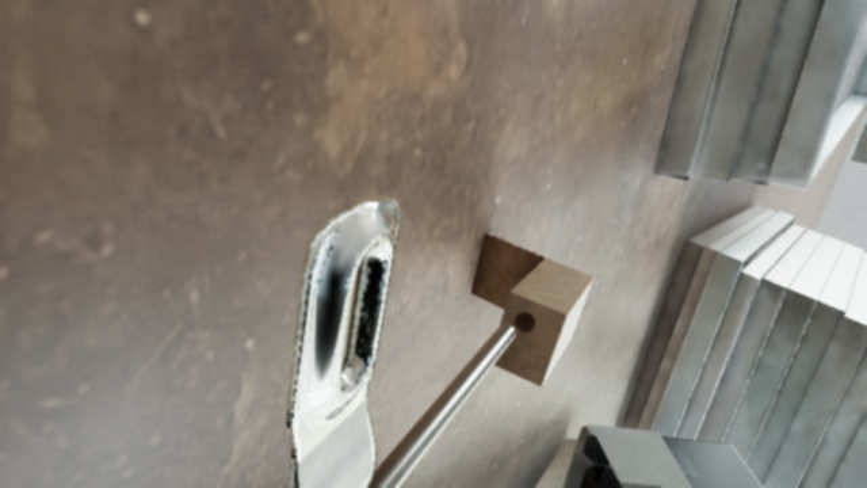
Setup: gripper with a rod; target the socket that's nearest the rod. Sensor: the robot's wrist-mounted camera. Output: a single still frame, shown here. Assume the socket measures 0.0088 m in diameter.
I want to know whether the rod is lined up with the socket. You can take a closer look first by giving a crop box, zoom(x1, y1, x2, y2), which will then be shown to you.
zoom(430, 260, 570, 400)
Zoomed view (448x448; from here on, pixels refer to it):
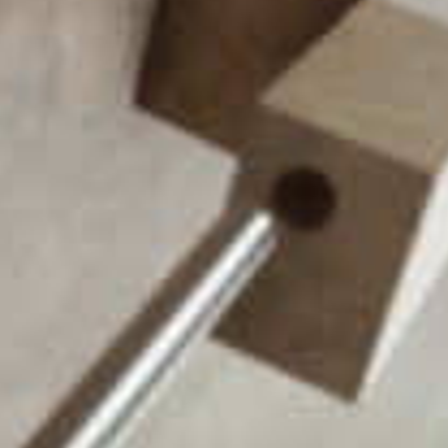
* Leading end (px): [248, 228]
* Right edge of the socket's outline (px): [336, 204]
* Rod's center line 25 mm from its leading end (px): [179, 313]
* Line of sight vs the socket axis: 26°
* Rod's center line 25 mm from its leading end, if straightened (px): [180, 304]
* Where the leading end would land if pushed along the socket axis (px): [287, 184]

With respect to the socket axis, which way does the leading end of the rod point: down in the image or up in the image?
Up

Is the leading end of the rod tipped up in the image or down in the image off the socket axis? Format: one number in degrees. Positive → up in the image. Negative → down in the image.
3

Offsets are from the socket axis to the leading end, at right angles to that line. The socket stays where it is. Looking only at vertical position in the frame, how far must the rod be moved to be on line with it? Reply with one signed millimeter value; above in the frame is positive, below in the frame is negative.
-1.6 mm

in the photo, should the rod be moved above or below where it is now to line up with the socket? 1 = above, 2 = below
2
